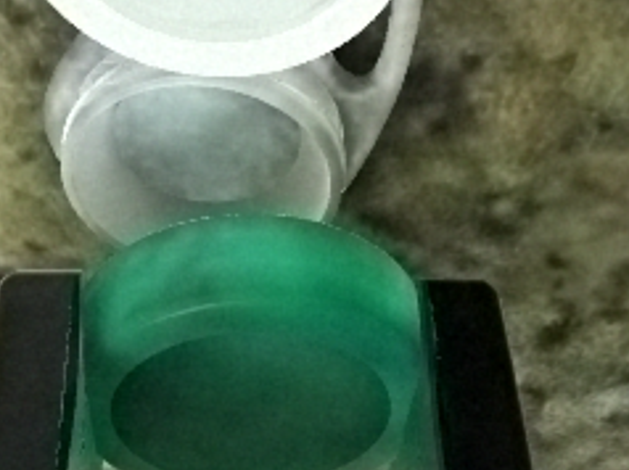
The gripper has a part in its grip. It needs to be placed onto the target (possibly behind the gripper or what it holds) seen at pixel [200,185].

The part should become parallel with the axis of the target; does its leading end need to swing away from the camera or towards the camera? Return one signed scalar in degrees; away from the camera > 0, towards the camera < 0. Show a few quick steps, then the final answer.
Leading end at (248, 330)
10 mm back along its center line: (250, 426)
If it were straight, that would be at (241, 426)
The difference has a component of 0.9 px towards the camera
At about 6.41 px/mm, that's 0.9 / 6.41 = 0.1 mm
Its tail end leans asin(0.1 / 10) = 1° that way, so its leading end points away from the camera
So: -1
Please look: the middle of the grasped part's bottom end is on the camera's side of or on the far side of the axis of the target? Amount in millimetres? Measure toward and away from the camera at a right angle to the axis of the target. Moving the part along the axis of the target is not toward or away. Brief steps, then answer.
Leading end at (248, 330), target at (200, 185)
Gap along the axis ≈ 14.4 mm
Pushed straight on, it lands at (258, 211)
Its miss has a component of 19.9 px away from the camera
Scale that way ≈ 7.2 px/mm
Offset = 19.9 / 7.2 = 2.8 mm
So: Far side, 2.8 mm
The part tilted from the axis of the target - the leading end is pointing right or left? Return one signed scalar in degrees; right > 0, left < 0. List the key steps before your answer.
Leading end at (248, 330)
10 mm back along its center line: (250, 426)
If it were straight, that would be at (241, 426)
The difference has a component of 9.7 px right
At about 12.0 px/mm, that's 9.7 / 12.0 = 0.8 mm
Its tail end leans asin(0.8 / 10) = 5° that way, so its leading end points left
So: -5
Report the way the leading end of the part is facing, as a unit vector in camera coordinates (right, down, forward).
[0.03, -0.80, 0.59]
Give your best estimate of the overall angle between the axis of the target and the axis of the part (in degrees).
5°
